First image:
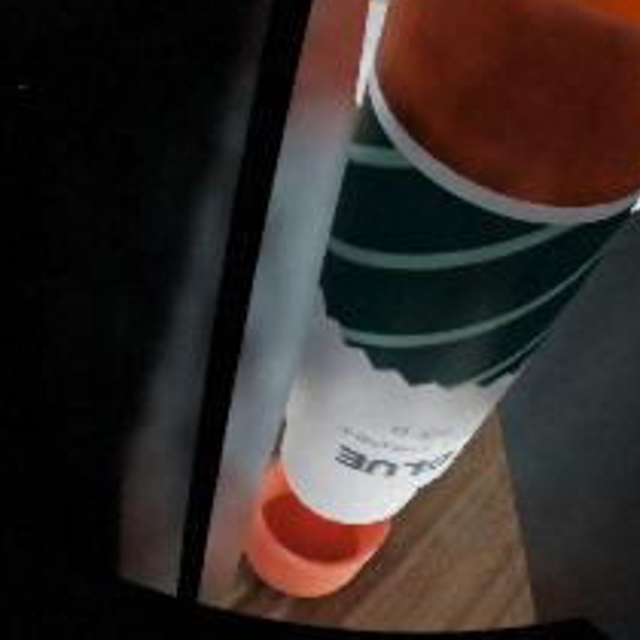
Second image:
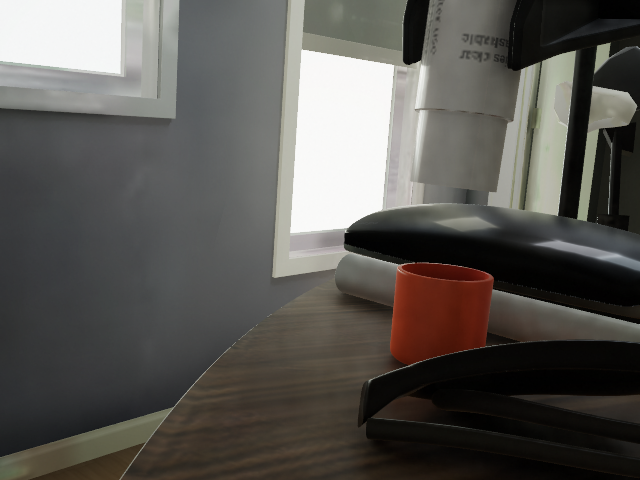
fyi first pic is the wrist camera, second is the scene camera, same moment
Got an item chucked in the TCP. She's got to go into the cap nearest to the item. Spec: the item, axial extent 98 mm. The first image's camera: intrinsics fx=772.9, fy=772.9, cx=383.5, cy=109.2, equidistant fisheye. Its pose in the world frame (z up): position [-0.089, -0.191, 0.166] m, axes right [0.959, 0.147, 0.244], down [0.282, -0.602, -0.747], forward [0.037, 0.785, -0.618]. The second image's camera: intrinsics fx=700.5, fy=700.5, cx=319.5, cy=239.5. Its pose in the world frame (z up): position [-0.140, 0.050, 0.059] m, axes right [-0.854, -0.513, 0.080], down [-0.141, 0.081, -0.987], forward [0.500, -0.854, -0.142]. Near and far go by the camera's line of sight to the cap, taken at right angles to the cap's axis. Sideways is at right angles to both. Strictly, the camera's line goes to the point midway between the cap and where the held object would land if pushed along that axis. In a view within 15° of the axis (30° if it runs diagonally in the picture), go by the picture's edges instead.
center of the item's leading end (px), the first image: (352, 457)
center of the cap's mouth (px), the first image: (323, 504)
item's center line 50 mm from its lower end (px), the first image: (431, 295)
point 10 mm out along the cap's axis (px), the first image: (333, 486)
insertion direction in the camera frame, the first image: [-0.24, 0.75, 0.62]
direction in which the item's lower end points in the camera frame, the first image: [-0.21, 0.73, 0.65]
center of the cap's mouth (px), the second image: (445, 271)
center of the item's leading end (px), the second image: (452, 186)
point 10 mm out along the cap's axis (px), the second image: (448, 236)
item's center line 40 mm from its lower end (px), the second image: (474, 37)
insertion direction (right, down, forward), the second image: [-0.08, 0.99, 0.14]
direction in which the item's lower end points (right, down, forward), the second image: [-0.12, 0.99, 0.11]
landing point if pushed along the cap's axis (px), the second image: (443, 271)
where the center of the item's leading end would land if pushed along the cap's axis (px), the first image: (325, 505)

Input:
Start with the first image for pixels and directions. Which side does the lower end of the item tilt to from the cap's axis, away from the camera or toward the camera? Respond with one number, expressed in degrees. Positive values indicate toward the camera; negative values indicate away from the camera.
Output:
-2.9

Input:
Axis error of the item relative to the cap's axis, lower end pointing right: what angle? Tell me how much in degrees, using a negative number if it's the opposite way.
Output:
+0.7

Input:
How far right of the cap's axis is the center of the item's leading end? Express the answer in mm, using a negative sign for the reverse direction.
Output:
0

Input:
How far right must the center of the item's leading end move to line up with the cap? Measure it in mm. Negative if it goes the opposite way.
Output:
0

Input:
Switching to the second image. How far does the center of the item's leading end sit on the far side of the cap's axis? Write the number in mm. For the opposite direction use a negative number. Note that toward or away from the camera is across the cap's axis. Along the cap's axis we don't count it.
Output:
0
